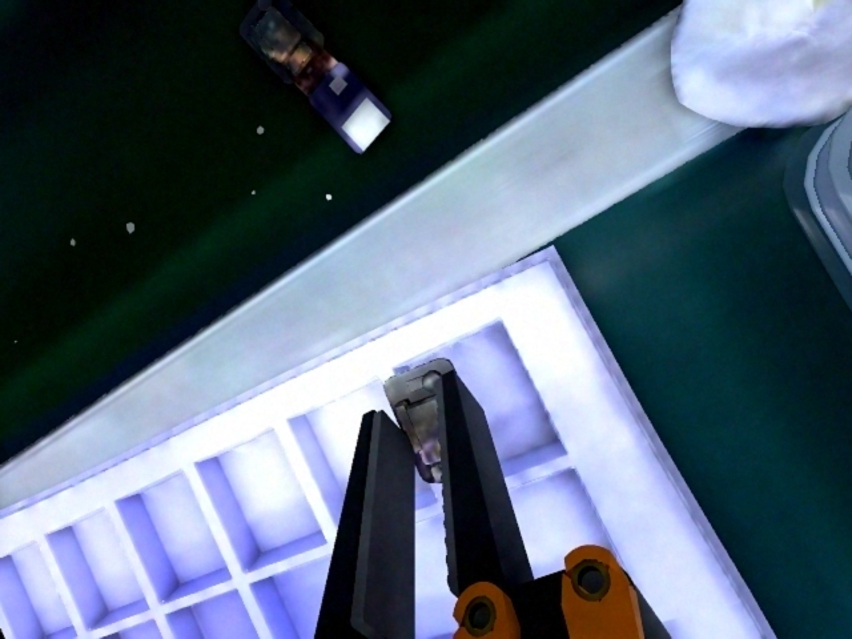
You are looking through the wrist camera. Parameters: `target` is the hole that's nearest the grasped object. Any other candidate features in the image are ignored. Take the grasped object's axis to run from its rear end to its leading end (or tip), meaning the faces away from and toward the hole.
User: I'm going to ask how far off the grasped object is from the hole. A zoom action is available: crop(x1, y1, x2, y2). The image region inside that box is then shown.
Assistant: crop(240, 220, 620, 600)
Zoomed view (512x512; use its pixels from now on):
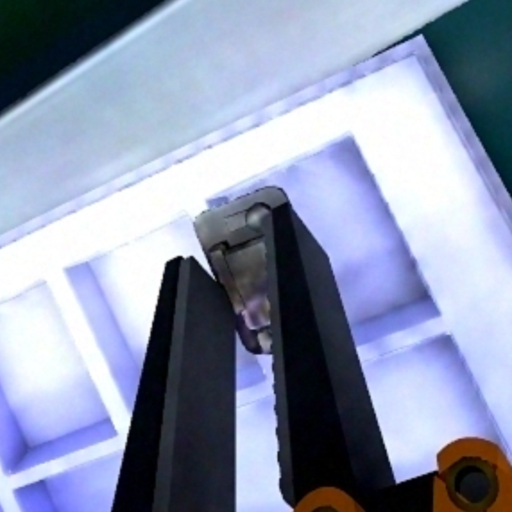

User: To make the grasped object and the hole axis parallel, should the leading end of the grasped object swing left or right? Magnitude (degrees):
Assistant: right, 1°

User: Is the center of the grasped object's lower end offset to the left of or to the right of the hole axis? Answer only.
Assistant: left

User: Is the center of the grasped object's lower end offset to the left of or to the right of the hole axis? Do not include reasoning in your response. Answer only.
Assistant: left

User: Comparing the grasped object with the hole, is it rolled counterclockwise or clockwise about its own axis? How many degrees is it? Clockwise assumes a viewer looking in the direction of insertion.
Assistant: clockwise, 4°

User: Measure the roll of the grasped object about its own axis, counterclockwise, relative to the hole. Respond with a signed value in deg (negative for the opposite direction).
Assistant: -4

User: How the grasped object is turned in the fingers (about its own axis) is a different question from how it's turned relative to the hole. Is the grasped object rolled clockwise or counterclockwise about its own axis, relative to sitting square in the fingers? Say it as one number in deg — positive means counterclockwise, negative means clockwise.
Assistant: -5
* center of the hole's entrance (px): (318, 254)
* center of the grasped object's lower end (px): (264, 270)
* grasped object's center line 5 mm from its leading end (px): (260, 276)
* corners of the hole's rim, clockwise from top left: (204, 199), (350, 129), (442, 314), (287, 372)
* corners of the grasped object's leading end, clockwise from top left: (190, 216), (281, 180), (343, 326), (249, 356)
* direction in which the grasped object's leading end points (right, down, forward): [0.23, -0.10, 0.97]
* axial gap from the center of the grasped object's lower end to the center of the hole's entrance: 18.6 mm
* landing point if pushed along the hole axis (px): (280, 250)
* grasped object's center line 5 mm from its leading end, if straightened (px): (260, 276)
